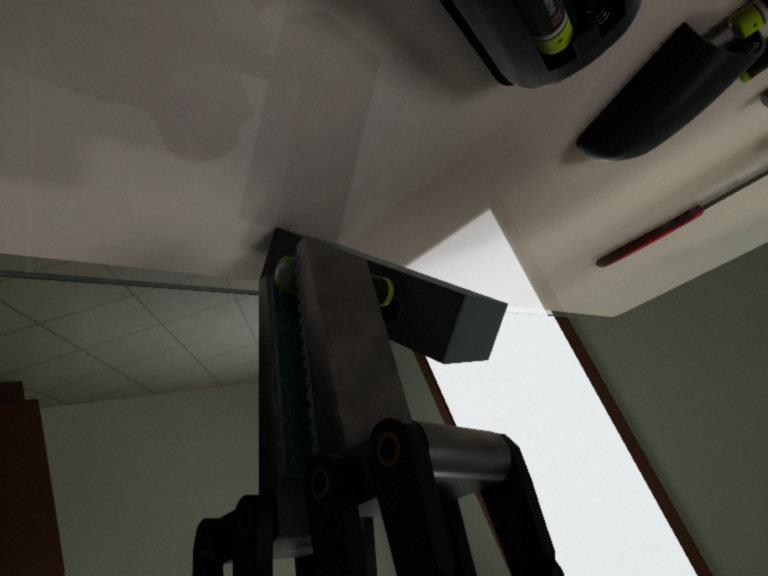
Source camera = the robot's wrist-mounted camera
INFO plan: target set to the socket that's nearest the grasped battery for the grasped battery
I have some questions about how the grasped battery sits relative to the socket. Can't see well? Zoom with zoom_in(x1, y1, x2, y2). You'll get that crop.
zoom_in(330, 240, 460, 370)
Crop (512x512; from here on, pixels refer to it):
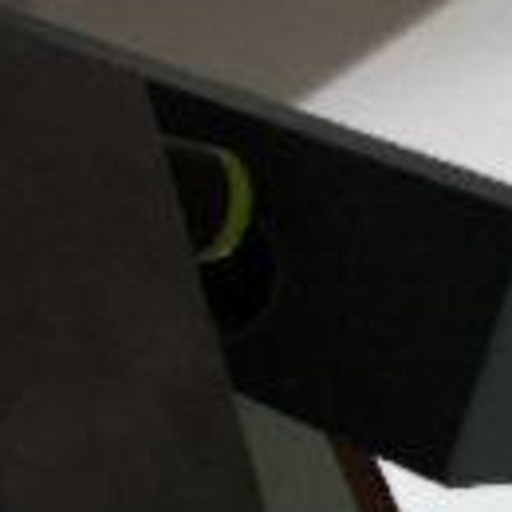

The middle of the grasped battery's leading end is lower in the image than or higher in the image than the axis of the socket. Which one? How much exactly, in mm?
higher, 6.0 mm

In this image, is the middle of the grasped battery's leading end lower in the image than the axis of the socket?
no

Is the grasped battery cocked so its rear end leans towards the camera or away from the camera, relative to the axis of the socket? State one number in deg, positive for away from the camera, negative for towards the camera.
12
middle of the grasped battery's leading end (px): (212, 205)
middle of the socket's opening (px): (222, 273)
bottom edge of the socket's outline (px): (214, 333)
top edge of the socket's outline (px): (230, 214)
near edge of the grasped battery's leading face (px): (254, 210)
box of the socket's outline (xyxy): [172, 214, 274, 333]
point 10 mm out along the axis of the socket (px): (162, 267)
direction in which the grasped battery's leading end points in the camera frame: [0.69, 0.13, 0.72]
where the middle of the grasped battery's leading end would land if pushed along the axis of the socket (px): (231, 208)
